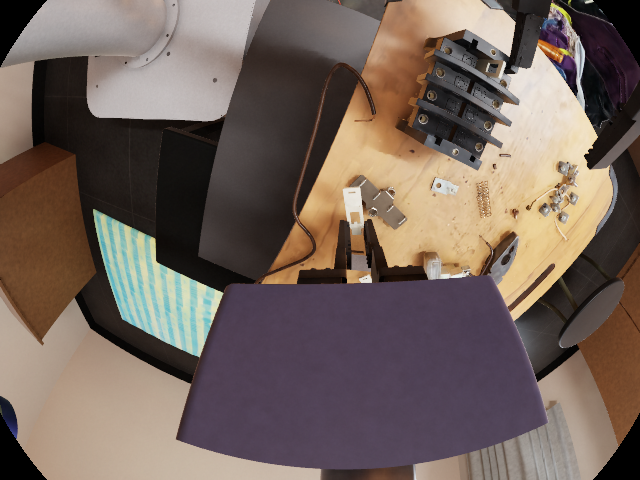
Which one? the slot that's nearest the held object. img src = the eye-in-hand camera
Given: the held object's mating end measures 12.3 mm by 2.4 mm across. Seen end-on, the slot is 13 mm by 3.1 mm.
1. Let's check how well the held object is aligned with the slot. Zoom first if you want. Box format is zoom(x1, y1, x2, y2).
zoom(290, 170, 390, 270)
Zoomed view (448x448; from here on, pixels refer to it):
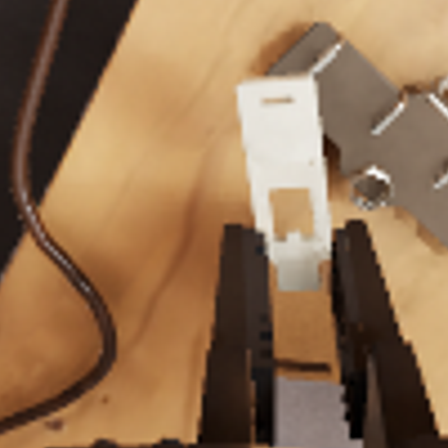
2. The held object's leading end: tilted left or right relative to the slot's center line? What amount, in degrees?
13 degrees right
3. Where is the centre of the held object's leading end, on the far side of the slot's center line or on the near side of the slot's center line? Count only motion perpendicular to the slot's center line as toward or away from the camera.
Far side
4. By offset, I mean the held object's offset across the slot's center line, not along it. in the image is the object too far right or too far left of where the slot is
too far left
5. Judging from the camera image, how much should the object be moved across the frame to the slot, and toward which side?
1.2 mm toward the right
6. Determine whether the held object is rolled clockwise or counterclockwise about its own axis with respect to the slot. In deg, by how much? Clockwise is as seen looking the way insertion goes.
7 degrees clockwise
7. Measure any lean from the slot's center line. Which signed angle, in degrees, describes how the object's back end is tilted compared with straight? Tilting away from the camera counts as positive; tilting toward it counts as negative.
-3°
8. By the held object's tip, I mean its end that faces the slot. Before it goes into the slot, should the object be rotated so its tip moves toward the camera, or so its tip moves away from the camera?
It should be rotated so its tip moves toward the camera.
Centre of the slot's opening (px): [294, 365]
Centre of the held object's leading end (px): [300, 287]
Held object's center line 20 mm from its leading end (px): [288, 186]
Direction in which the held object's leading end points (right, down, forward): [0.18, 0.82, 0.54]
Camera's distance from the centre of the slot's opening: 19.8 cm
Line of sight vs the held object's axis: 57 degrees
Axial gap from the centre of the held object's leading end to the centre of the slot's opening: 12.7 mm
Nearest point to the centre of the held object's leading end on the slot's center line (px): [304, 304]
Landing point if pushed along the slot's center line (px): [290, 347]
